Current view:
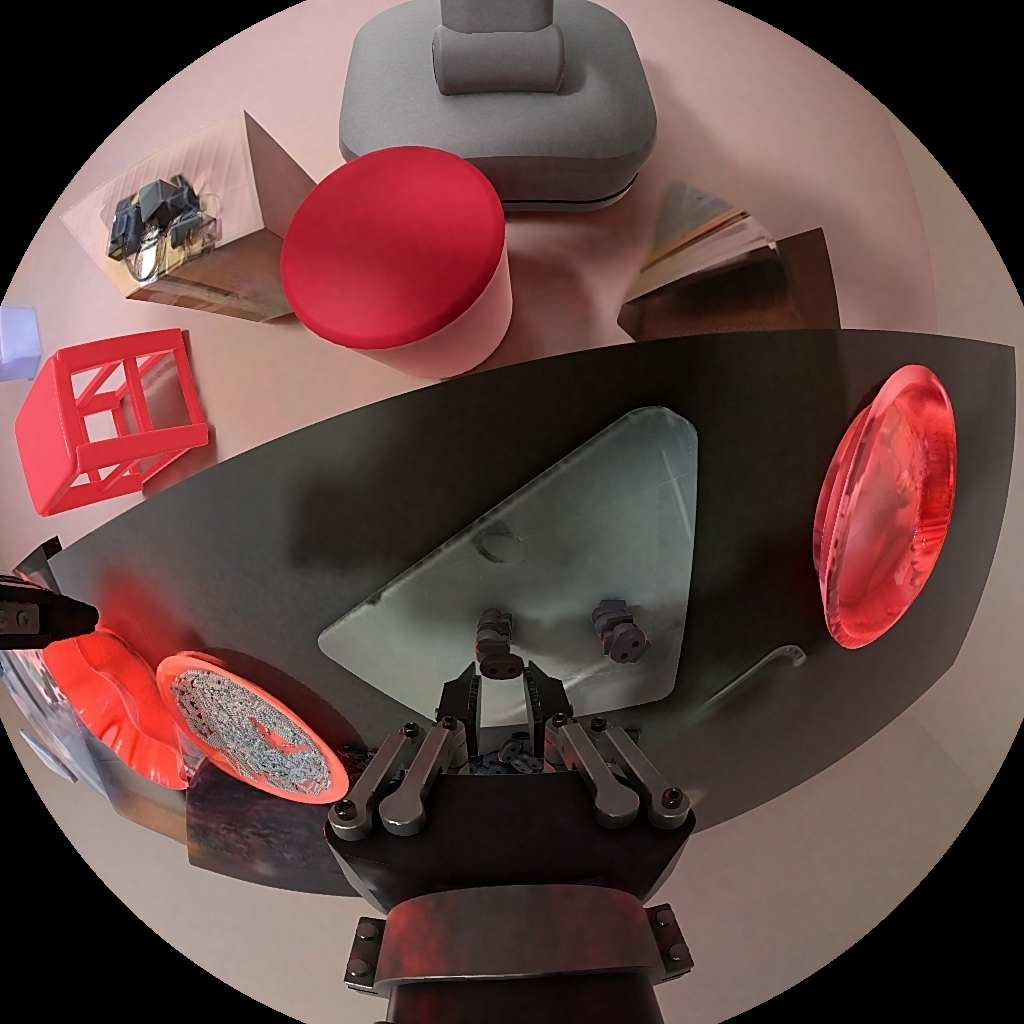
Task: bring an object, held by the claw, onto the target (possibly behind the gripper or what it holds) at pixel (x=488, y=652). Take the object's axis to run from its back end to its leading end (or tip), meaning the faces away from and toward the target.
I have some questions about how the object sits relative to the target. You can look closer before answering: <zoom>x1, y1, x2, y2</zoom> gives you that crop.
<zoom>450, 610, 550, 710</zoom>
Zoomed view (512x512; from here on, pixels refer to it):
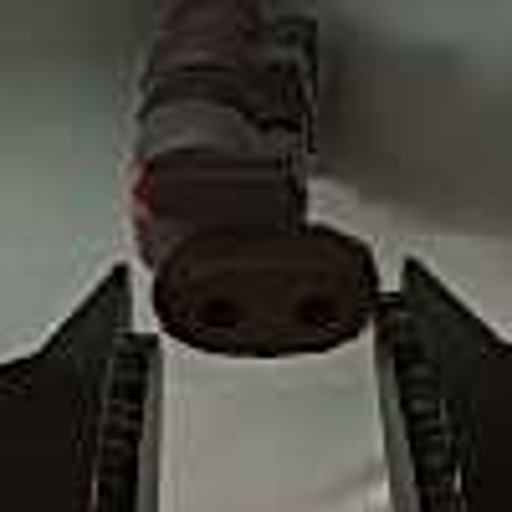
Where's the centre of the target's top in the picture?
[195, 219]
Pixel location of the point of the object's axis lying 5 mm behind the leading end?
[267, 298]
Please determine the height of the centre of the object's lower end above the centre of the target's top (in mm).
4.7 mm
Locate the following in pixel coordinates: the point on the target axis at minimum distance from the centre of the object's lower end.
[195, 249]
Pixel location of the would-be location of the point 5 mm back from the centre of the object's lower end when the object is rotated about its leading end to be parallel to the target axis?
[266, 299]
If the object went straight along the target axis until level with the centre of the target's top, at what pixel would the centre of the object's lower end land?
[264, 236]
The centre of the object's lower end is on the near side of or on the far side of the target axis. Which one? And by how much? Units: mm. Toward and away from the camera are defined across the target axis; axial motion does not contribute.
far side, 2.2 mm
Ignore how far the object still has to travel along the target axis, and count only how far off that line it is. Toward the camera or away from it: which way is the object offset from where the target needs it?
Away
